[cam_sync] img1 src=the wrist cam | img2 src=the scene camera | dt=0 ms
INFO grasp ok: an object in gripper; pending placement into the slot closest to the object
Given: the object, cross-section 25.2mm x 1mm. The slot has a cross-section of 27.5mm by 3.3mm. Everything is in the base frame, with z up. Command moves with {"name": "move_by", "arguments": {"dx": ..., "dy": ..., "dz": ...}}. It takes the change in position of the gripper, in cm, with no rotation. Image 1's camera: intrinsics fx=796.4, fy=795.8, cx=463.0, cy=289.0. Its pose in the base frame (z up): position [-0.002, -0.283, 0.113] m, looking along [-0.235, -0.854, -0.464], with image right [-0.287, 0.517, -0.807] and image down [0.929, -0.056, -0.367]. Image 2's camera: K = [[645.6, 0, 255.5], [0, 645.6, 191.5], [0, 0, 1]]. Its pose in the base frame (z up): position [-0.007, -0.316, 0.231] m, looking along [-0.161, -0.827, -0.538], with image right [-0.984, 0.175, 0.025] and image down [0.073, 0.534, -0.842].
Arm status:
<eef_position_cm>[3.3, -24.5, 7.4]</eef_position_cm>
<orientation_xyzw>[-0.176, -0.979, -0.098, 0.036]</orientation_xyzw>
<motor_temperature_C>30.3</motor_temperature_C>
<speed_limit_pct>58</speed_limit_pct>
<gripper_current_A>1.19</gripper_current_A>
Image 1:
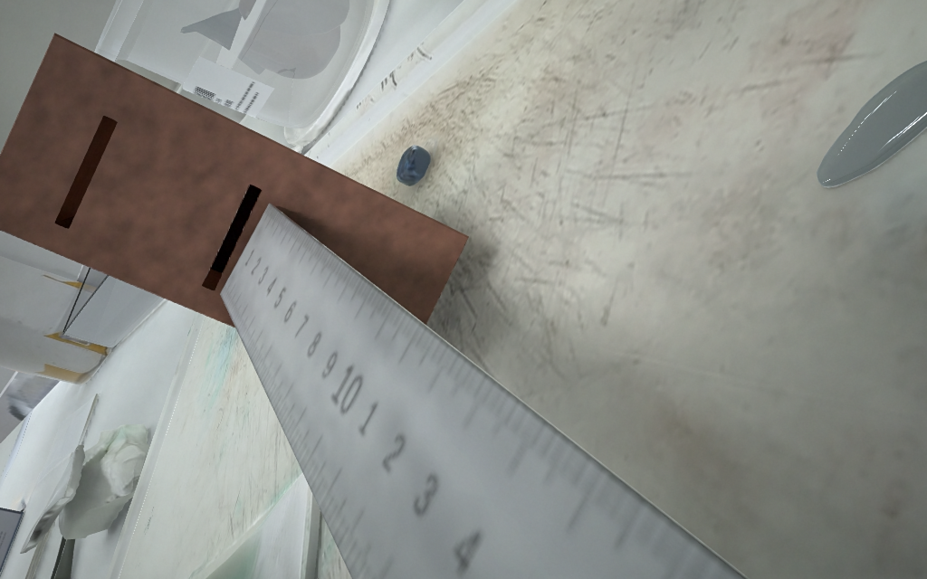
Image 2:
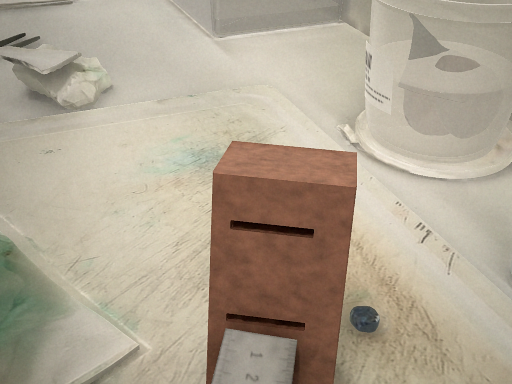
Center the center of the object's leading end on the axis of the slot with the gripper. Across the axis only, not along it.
{"name": "move_by", "arguments": {"dx": -0.1, "dy": 0.0, "dz": 0.4}}
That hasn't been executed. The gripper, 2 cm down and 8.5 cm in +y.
{"name": "move_by", "arguments": {"dx": 0.0, "dy": 8.5, "dz": -2.0}}
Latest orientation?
[-0.176, -0.979, -0.098, 0.036]
